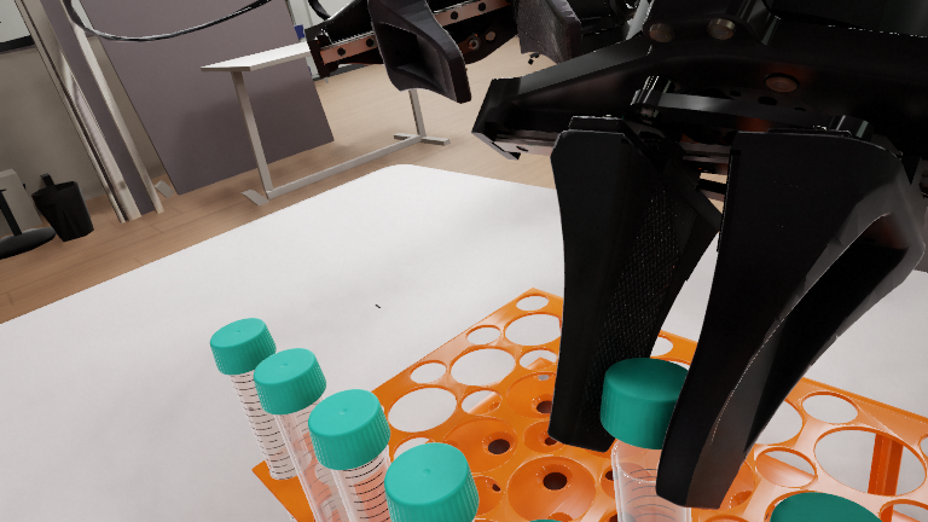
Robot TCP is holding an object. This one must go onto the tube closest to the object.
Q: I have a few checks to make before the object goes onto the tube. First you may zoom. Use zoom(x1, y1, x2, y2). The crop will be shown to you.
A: zoom(540, 320, 740, 520)
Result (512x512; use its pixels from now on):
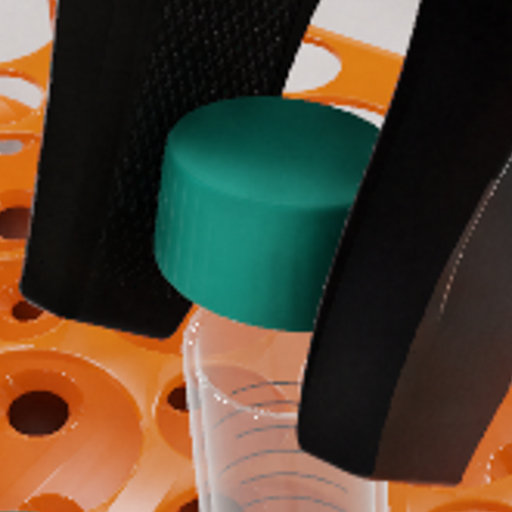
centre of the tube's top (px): (280, 348)
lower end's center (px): (278, 260)
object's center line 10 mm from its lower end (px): (283, 160)
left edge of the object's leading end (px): (153, 249)
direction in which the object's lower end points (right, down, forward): [0.05, 0.95, 0.32]
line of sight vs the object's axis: 57°
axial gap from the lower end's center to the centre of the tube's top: 0.4 cm
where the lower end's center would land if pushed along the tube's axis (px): (280, 293)
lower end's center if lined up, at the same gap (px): (278, 314)
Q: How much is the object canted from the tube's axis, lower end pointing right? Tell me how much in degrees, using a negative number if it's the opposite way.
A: -6
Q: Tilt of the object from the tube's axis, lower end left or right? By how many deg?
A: left, 6°
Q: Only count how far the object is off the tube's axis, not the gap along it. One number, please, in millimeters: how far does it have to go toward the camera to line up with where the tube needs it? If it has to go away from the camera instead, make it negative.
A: +7 mm
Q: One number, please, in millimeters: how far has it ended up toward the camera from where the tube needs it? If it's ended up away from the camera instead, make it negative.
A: -7 mm
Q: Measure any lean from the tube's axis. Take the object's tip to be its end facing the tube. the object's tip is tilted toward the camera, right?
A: yes
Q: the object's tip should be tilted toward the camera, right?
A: no
